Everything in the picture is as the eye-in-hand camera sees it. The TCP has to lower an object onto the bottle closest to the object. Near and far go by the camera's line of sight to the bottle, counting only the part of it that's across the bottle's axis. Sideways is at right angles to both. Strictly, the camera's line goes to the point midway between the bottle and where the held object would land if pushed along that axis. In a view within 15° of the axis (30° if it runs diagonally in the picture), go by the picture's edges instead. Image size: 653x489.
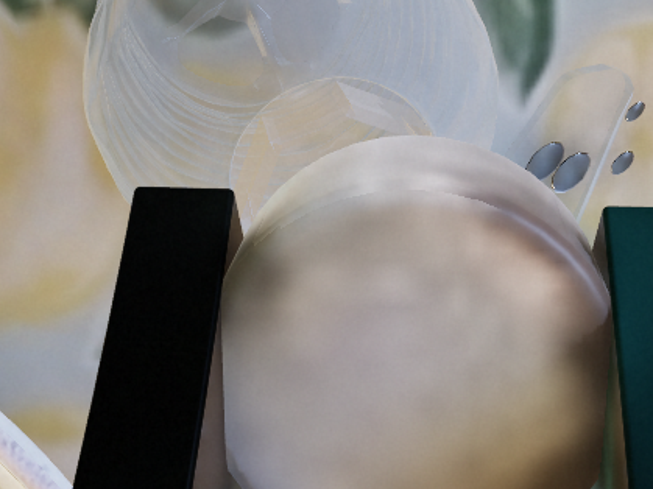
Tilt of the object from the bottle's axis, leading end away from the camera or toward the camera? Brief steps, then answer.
Leading end at (416, 309)
10 mm back along its center line: (414, 368)
If it were straight, that would be at (447, 370)
The difference has a component of 14.4 px toward the camera
At about 12.78 px/mm, that's 14.4 / 12.78 = 1.1 mm
Its tail end leans asin(1.1 / 10) = 6° that way, so its leading end points away from the camera
=> away

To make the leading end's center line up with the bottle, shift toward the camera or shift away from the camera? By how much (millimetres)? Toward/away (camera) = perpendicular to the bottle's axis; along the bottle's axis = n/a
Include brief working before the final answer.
Leading end at (416, 309), bottle at (353, 213)
Gap along the axis ≈ 30.8 mm
Pushed straight on, it lands at (353, 184)
Its miss has a component of 26.6 px toward the camera
Scale that way ≈ 9.06 px/mm
Offset = 26.6 / 9.06 = 2.9 mm
=> 2.9 mm away

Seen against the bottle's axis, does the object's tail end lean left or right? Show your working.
Leading end at (416, 309)
10 mm back along its center line: (414, 368)
If it were straight, that would be at (447, 370)
The difference has a component of 28.5 px left
At about 14.72 px/mm, that's 28.5 / 14.72 = 1.9 mm
Its tail end leans asin(1.9 / 10) = 11° that way, so its leading end points right
=> left

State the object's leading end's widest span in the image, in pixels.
369

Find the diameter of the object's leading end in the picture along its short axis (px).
337

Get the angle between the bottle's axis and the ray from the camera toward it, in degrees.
22

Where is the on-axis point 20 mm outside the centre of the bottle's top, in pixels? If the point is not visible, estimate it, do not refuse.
(390, 291)

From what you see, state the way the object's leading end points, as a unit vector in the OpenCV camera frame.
[0.02, -0.30, 0.95]

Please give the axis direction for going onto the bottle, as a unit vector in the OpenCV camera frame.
[-0.20, -0.31, 0.93]

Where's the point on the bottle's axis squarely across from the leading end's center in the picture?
(416, 346)
